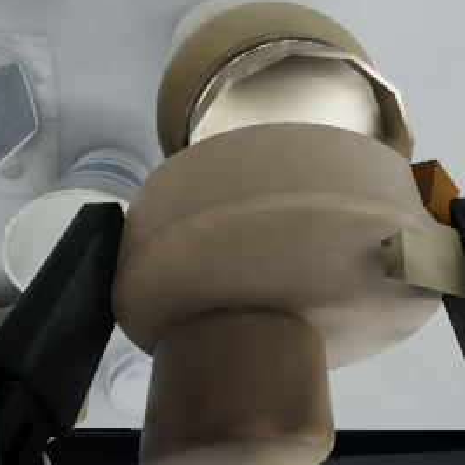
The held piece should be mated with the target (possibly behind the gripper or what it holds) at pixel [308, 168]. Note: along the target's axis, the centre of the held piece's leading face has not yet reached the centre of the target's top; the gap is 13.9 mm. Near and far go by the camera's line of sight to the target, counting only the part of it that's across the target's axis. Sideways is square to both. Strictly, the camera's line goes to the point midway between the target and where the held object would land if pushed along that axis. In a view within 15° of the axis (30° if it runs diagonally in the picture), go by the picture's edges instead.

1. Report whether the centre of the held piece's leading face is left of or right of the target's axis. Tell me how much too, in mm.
15 mm left
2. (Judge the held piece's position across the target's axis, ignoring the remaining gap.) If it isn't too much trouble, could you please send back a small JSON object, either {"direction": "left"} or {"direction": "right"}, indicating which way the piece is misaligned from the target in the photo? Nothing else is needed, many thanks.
{"direction": "left"}
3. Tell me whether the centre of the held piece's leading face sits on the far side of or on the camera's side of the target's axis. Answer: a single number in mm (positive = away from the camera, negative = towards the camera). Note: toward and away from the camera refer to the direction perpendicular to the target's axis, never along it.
7
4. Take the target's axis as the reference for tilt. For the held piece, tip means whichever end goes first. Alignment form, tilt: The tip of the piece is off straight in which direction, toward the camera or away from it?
The tip is off straight by 14° toward the camera.
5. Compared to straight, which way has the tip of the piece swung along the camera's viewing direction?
Toward the camera
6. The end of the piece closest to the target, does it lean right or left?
It leans right.
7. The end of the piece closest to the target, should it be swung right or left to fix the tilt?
It should be swung left.
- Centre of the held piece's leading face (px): [283, 237]
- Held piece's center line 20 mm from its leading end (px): [289, 308]
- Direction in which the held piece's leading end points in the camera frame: [-0.12, -0.66, 0.75]
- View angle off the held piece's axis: 52 degrees
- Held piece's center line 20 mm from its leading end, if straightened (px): [303, 286]
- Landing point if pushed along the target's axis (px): [273, 211]
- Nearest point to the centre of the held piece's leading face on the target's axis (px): [323, 188]
